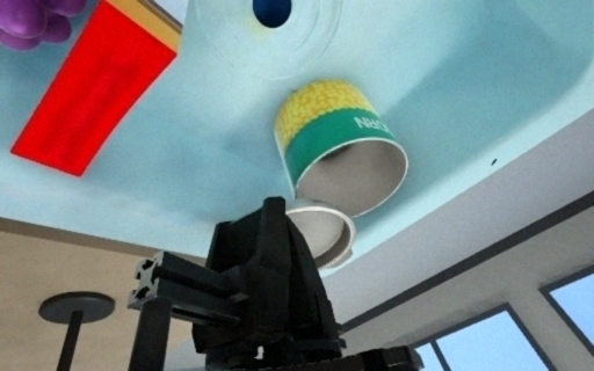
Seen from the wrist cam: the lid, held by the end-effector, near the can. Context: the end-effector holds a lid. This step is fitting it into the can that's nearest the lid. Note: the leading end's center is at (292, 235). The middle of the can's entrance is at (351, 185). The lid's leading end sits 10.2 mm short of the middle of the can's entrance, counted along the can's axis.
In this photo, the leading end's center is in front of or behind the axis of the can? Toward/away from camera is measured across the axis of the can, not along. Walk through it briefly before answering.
Leading end at (292, 235), can at (351, 185)
Gap along the axis ≈ 10.2 mm
Pushed straight in, it lands at (287, 219)
Its miss has a component of 8.9 px away from the viewer
Scale that way ≈ 1.13 px/mm
Offset = 8.9 / 1.13 = 7.9 mm
So: behind
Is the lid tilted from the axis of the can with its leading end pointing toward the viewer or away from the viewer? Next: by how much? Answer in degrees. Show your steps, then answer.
Leading end at (292, 235)
10 mm back along its center line: (296, 251)
If it were straight, that would be at (296, 252)
The difference has a component of 0.5 px toward the viewer
At about 1.02 px/mm, that's 0.5 / 1.02 = 0.5 mm
Its rear end leans asin(0.5 / 10) = 3° that way, so its leading end points away from the viewer
So: 3° away
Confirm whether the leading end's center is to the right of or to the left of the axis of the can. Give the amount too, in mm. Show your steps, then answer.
Leading end at (292, 235), can at (351, 185)
Gap along the axis ≈ 10.2 mm
Pushed straight in, it lands at (287, 219)
Its miss has a component of 71.5 px to the left
Scale that way ≈ 1.93 px/mm
Offset = 71.5 / 1.93 = 37.0 mm
So: 37.0 mm left
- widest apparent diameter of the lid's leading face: 108 px
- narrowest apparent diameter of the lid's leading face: 62 px
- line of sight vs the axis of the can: 54°
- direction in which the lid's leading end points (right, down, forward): [-0.22, -0.69, 0.69]
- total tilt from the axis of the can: 3°
